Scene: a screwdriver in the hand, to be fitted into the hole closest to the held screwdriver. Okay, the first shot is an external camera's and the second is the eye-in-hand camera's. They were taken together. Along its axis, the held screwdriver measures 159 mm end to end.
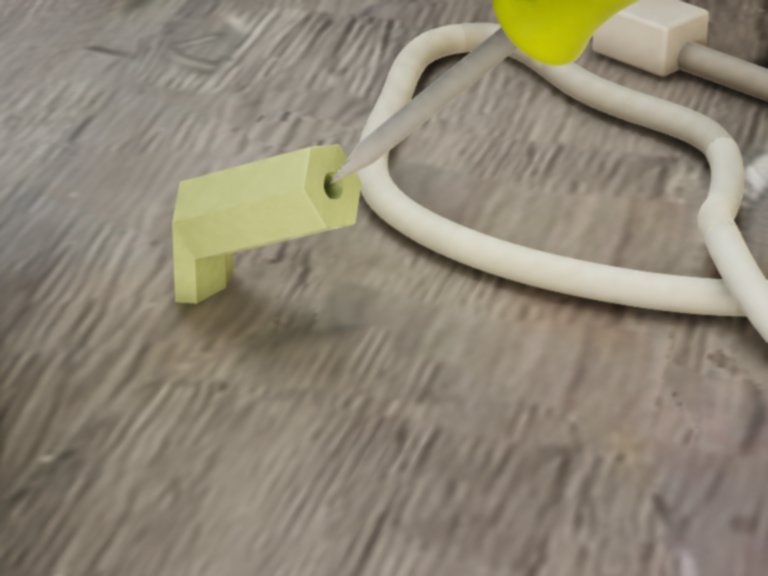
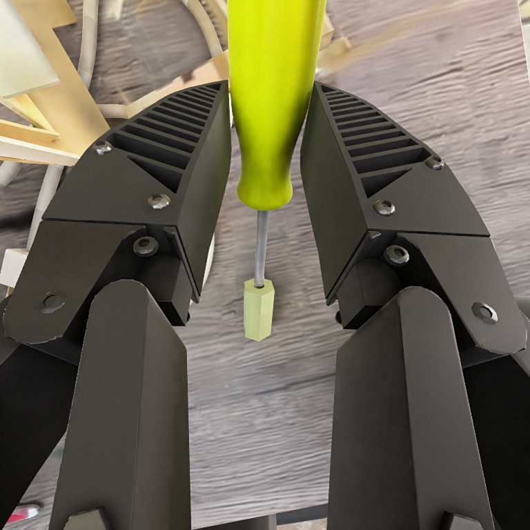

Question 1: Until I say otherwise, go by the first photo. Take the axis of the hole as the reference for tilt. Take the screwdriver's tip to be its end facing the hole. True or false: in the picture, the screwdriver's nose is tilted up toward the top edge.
False
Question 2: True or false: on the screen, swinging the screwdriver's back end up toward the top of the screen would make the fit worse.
True
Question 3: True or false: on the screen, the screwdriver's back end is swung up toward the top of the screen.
True
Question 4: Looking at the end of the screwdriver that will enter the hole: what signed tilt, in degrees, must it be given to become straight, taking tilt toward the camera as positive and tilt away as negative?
6°
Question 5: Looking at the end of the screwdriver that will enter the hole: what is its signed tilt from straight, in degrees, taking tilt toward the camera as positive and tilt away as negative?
-6°
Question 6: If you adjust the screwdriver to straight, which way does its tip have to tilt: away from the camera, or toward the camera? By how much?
Toward the camera, 6 degrees
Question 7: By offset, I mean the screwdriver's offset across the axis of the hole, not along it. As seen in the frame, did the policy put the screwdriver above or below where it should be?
Above
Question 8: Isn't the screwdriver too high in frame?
Yes
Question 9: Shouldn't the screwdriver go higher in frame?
No
